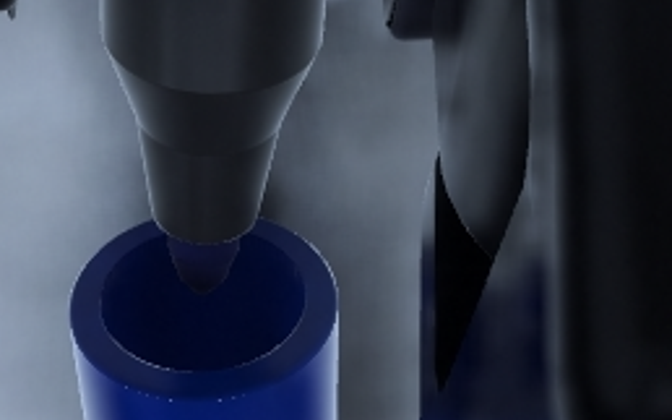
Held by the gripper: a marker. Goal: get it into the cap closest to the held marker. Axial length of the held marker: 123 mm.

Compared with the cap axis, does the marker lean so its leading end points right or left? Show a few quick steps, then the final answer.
Leading end at (201, 288)
20 mm back along its center line: (211, 41)
If it were straight, that would be at (184, 41)
The difference has a component of 27.0 px right
At about 16.98 px/mm, that's 27.0 / 16.98 = 1.6 mm
Its tail end leans asin(1.6 / 20) = 5° that way, so its leading end points left
Answer: Left

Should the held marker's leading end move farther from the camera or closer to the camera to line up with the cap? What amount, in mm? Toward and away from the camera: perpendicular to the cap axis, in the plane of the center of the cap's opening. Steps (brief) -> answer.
Leading end at (201, 288), cap at (202, 296)
Gap along the axis ≈ 0.1 mm
Pushed straight in, it lands at (201, 289)
Its miss has a component of 6.4 px farther from the camera
Scale that way ≈ 10.55 px/mm
Offset = 6.4 / 10.55 = 0.6 mm
Answer: Closer, 0.6 mm

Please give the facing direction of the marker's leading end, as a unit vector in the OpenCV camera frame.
[-0.03, 0.79, 0.61]

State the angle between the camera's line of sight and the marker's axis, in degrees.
46°
